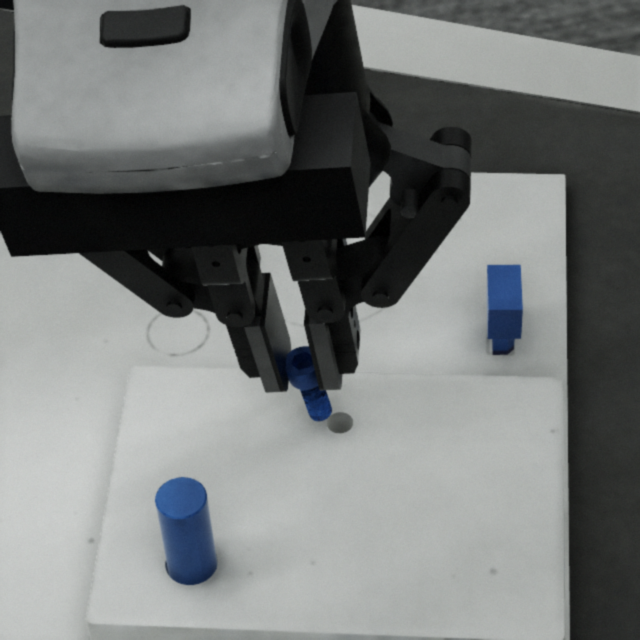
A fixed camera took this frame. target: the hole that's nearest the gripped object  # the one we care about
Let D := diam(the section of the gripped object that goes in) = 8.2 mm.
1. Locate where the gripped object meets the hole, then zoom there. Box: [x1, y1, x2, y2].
[260, 350, 380, 470]
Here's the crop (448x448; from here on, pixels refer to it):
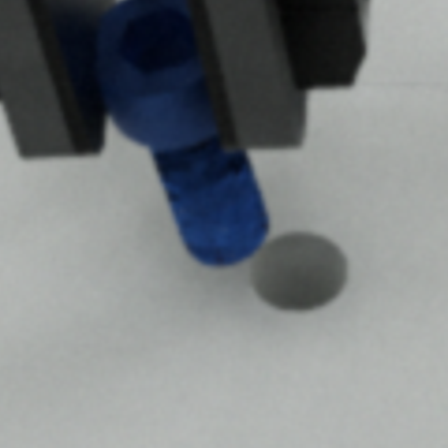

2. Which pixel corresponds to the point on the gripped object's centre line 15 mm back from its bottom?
(191, 129)

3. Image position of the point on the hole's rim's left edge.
(249, 274)

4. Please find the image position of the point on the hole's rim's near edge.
(301, 309)

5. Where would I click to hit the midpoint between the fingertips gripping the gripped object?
(157, 23)

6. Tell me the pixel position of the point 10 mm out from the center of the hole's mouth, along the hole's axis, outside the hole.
(294, 202)

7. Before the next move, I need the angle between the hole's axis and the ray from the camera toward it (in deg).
38

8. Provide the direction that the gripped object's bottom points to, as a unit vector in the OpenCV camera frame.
[0.21, 0.64, 0.74]

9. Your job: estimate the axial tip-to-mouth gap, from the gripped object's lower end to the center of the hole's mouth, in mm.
4.7

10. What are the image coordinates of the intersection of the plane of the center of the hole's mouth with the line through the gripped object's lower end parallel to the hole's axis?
(228, 262)

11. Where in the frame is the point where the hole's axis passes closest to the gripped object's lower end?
(296, 239)

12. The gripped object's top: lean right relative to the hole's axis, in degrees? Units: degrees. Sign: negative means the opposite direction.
-10

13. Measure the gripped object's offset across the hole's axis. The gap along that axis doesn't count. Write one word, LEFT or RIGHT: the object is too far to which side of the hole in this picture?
LEFT

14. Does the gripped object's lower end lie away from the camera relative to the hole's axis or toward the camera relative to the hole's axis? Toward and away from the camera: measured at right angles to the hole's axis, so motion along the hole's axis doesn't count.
Away
